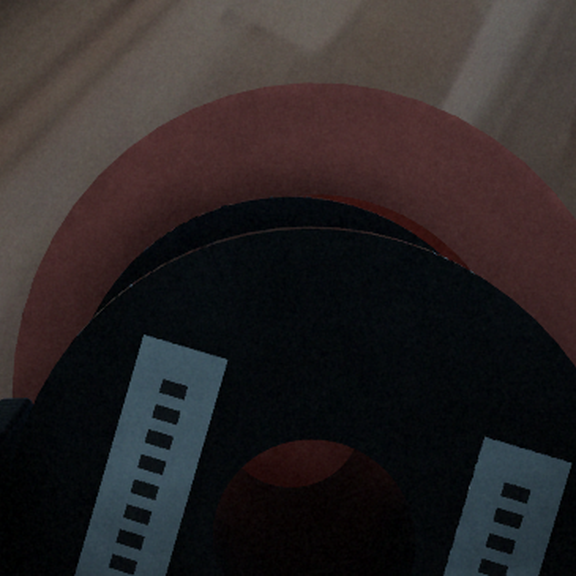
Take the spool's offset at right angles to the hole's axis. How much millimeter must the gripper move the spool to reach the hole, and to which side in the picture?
6.7 mm to the right

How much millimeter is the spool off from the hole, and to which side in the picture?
6.7 mm to the left

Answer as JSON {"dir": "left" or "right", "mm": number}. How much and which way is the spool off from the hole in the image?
{"dir": "left", "mm": 6.7}

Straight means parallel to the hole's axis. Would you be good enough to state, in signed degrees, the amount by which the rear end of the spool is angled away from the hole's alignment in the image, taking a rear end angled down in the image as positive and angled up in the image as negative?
+8°
